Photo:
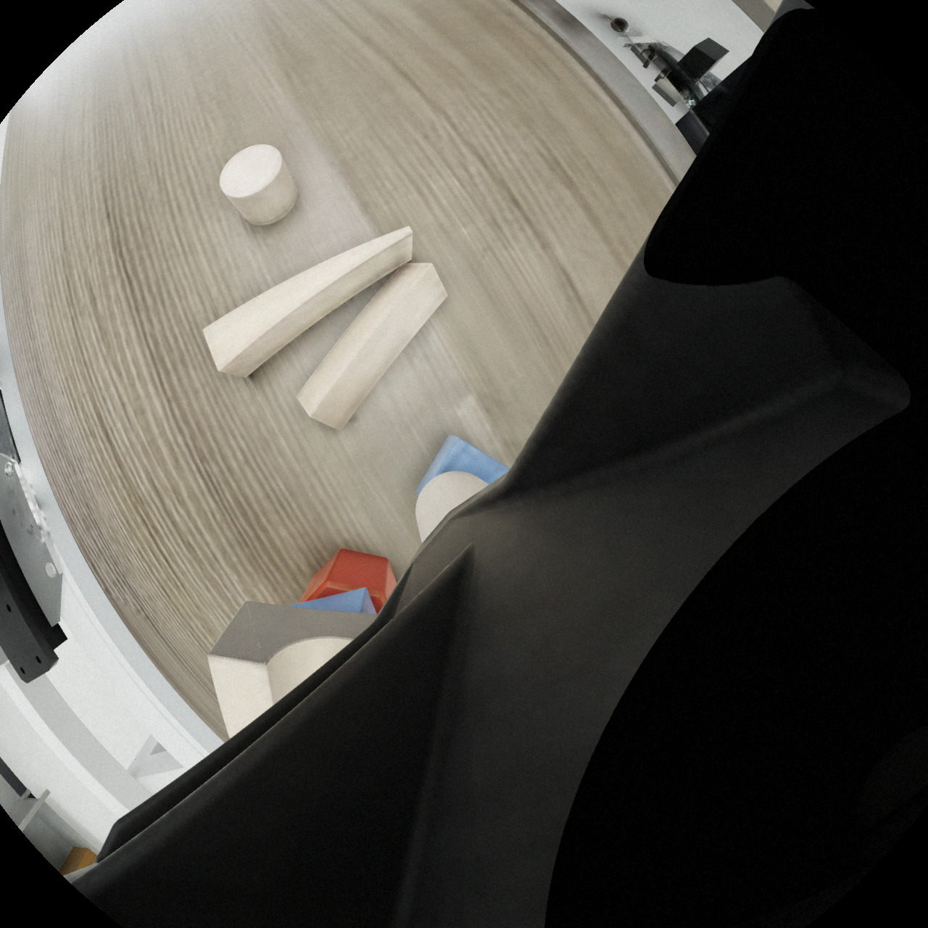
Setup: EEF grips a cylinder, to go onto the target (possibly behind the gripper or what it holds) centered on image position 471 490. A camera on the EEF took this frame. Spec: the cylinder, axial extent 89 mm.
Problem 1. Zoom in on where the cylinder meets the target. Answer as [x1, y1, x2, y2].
[310, 390, 560, 640]
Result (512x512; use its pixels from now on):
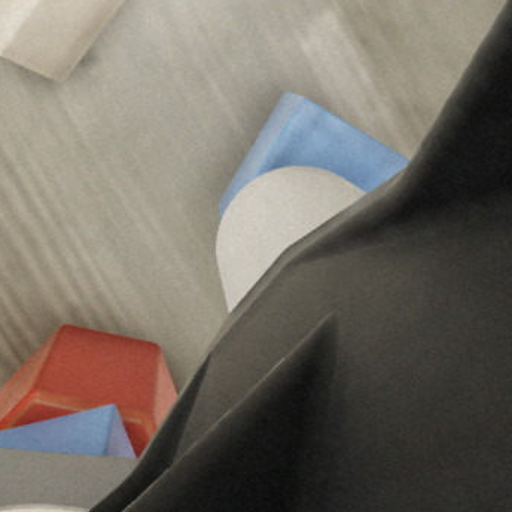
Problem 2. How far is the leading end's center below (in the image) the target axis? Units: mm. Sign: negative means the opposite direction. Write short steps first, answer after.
Leading end at (298, 247), target at (331, 206)
Gap along the axis ≈ 2.1 mm
Pushed straight on, it lands at (297, 244)
Its miss has a component of 36.9 px toward the bottom of the picture
Scale that way ≈ 5.45 px/mm
Offset = 36.9 / 5.45 = 6.8 mm
So: 6.8
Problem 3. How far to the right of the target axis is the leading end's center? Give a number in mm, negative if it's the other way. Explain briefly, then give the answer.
Leading end at (298, 247), target at (331, 206)
Gap along the axis ≈ 2.1 mm
Pushed straight on, it lands at (297, 244)
Its miss has a component of 34.8 px to the left
Scale that way ≈ 5.53 px/mm
Offset = 34.8 / 5.53 = 6.3 mm
So: -6.3
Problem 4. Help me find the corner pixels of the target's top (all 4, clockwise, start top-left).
(303, 95), (439, 177), (358, 311), (220, 234)
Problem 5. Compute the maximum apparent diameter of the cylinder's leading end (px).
164
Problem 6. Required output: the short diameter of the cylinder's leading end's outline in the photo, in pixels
157
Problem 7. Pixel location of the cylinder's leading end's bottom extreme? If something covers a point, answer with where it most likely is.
(299, 325)
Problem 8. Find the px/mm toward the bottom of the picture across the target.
5.5
